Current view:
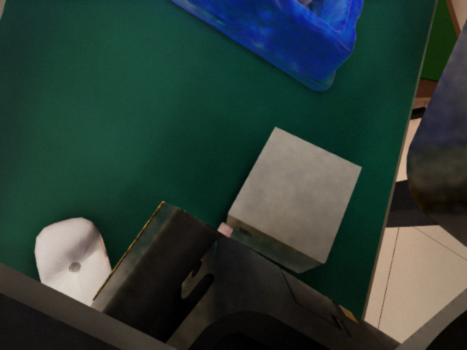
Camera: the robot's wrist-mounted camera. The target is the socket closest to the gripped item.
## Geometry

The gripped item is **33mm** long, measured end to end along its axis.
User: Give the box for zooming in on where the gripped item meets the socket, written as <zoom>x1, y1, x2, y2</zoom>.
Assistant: <zoom>180, 180, 280, 280</zoom>
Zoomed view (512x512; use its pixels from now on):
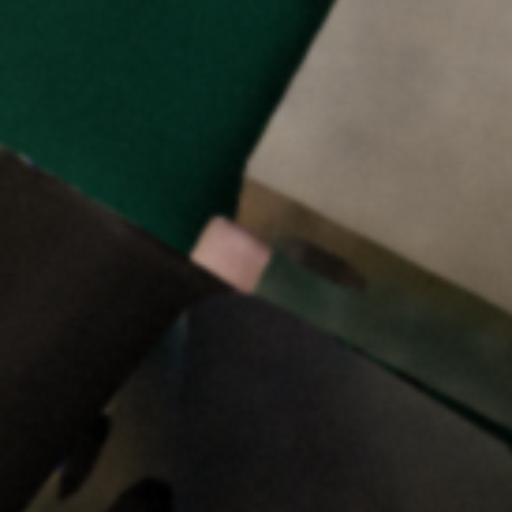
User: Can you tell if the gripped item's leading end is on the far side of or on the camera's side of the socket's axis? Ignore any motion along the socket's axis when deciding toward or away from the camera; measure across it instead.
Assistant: camera's side
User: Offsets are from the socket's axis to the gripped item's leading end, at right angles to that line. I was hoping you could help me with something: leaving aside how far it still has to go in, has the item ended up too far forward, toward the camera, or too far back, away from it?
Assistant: forward
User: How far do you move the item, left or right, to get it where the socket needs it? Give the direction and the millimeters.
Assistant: 6.3 mm right
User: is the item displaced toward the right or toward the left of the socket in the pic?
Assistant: toward the left
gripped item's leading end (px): (244, 232)
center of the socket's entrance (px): (320, 262)
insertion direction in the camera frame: [0.46, -0.81, 0.38]
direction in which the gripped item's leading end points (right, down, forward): [0.48, -0.82, 0.31]
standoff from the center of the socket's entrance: 1.6 mm
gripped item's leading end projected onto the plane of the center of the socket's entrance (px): (254, 214)
